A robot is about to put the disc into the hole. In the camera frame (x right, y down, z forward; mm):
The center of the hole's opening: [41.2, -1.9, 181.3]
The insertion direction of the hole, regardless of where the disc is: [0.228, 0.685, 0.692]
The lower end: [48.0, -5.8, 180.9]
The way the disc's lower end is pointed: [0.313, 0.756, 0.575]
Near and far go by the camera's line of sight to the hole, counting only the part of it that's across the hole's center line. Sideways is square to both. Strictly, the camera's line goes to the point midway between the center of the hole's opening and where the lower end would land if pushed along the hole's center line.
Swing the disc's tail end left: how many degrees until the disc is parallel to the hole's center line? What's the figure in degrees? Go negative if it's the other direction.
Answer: -6.0
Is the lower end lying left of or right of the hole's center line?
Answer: Right
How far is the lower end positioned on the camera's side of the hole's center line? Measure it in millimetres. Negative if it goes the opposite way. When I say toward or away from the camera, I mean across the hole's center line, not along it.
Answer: -3.3
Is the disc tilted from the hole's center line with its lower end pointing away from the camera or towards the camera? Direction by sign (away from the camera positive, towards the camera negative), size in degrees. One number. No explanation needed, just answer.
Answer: -7.0
